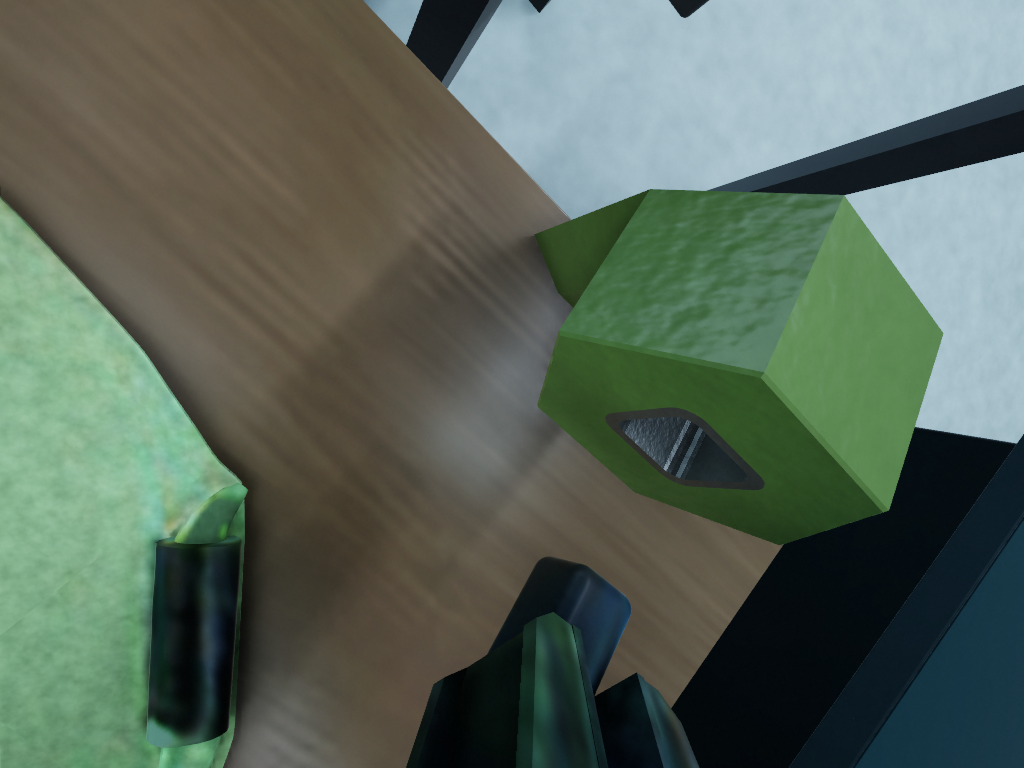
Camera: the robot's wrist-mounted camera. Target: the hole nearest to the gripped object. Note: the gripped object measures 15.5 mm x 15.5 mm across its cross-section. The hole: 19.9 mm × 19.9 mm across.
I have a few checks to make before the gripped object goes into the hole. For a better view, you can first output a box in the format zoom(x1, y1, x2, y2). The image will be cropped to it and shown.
zoom(490, 300, 830, 640)
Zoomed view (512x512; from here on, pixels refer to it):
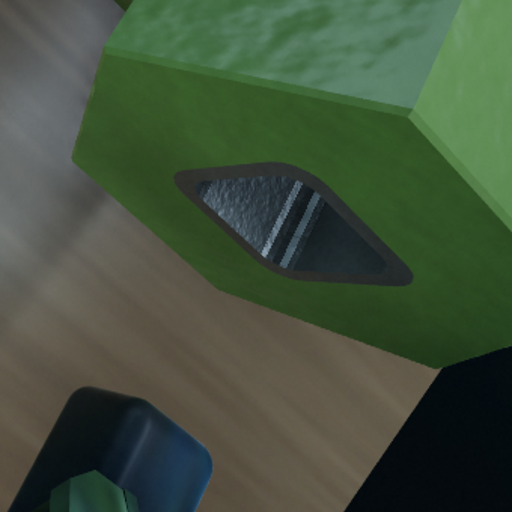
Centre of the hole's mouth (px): [286, 226]
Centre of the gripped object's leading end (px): [148, 415]
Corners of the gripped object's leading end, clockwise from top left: [75, 375], [145, 392], [226, 457], [150, 434]
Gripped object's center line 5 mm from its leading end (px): [130, 451]
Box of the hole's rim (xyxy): [183, 173, 400, 275]
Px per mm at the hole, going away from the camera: 3.4
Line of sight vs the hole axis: 65°
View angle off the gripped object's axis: 79°
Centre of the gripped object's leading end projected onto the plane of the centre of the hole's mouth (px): [239, 237]
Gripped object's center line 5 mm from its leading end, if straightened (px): [129, 451]
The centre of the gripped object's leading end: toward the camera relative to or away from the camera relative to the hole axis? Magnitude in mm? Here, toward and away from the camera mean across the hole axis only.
10 mm away
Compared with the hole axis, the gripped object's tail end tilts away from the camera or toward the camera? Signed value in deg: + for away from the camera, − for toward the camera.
-1
